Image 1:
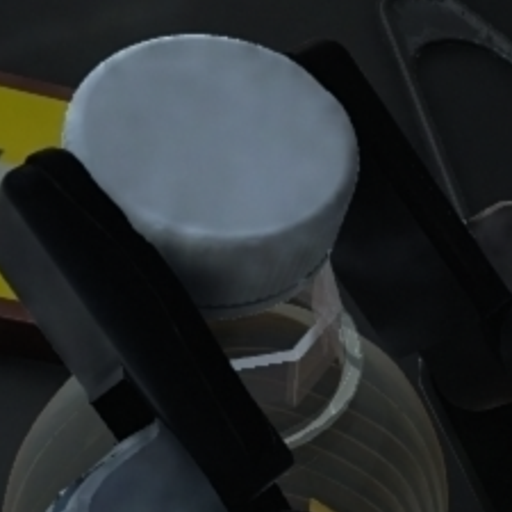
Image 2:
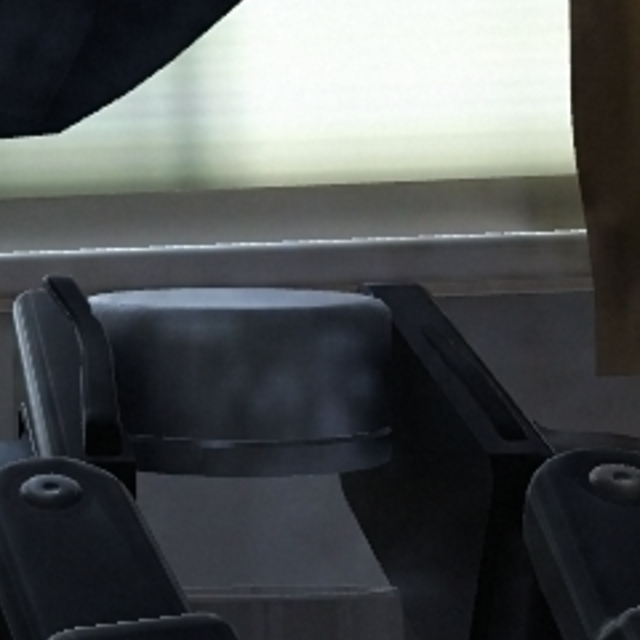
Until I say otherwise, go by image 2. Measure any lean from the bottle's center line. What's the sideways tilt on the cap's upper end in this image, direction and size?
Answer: Right, 2°
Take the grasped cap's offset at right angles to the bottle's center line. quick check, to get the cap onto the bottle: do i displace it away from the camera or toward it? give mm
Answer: toward the camera, 4 mm
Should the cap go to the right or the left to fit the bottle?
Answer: It should go to the right.
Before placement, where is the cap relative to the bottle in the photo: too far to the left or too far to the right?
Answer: It's too far to the left.
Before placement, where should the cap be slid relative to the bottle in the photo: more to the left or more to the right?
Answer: It should be slid more to the right.
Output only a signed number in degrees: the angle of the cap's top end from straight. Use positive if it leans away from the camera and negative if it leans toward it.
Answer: -10
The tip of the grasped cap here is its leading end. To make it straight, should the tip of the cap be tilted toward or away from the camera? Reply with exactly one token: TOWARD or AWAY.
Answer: TOWARD
